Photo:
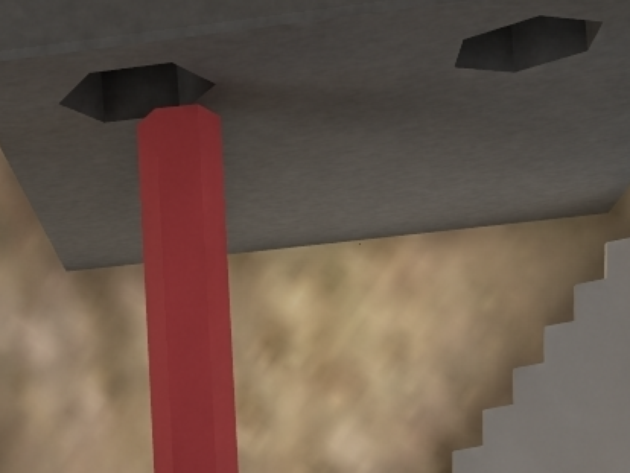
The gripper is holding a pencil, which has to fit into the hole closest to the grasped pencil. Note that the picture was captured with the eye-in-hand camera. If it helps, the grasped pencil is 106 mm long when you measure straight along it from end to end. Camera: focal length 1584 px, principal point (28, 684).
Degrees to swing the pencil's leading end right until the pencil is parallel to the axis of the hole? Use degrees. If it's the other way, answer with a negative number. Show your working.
Leading end at (178, 120)
20 mm back along its center line: (192, 394)
If it were straight, that would be at (198, 397)
The difference has a component of 5.8 px left
At about 13.97 px/mm, that's 5.8 / 13.97 = 0.4 mm
Its rear end leans asin(0.4 / 20) = 1° that way, so its leading end points right
Final answer: -1
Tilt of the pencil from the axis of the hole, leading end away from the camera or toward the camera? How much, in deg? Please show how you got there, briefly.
If it were straight, the pencil would be seen about 72° from end-on
It's seen about 68° from end-on
Its rear end leans 72 - 68 = 4° toward the camera, so its leading end points away from the camera
Final answer: 4° away
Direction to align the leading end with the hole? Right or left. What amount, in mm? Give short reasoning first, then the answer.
Leading end at (178, 120), hole at (136, 94)
Gap along the axis ≈ 2.2 mm
Pushed straight in, it lands at (176, 90)
Its miss has a component of 39.8 px right
Scale that way ≈ 13.93 px/mm
Offset = 39.8 / 13.93 = 2.9 mm
Final answer: 2.9 mm left
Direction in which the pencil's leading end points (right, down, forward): [-0.05, -1.00, 0.04]
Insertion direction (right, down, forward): [-0.07, -1.00, -0.02]
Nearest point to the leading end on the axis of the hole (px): (138, 124)
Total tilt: 4°
